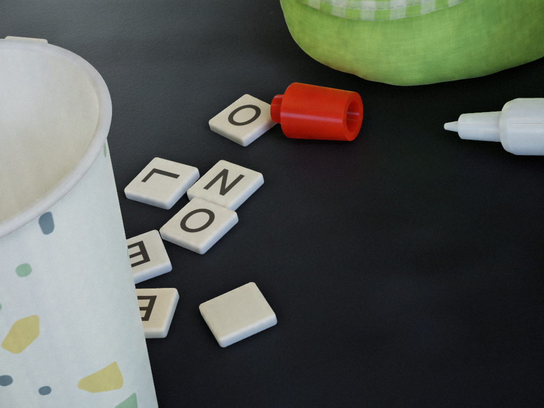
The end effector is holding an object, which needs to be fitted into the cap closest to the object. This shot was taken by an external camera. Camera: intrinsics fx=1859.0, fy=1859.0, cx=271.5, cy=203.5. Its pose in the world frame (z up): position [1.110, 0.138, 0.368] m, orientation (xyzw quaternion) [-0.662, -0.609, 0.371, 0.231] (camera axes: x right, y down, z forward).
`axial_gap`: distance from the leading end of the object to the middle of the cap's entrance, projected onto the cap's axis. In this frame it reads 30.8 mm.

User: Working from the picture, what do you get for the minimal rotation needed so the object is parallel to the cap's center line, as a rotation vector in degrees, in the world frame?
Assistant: [-6, 3, 0]
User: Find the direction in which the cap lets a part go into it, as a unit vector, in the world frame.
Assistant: [-0.40, -0.92, 0.00]
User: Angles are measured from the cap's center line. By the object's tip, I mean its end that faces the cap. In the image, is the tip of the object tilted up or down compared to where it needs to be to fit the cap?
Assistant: down
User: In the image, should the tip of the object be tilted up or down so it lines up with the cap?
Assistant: up
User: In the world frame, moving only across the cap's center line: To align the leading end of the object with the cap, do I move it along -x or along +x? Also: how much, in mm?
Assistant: +x, 2.3 mm
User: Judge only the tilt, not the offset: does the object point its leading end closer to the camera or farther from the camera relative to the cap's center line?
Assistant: Farther
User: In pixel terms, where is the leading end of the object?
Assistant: (444, 126)
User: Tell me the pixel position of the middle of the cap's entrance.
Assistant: (353, 116)
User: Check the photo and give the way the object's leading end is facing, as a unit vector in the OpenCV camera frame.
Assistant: [-0.86, -0.02, 0.51]
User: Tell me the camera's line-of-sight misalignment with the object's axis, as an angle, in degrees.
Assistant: 65°
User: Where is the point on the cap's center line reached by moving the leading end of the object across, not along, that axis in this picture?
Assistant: (441, 125)
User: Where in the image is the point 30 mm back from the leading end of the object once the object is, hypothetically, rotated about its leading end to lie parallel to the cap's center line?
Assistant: (534, 135)
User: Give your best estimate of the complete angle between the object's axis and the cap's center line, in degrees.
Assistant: 7°
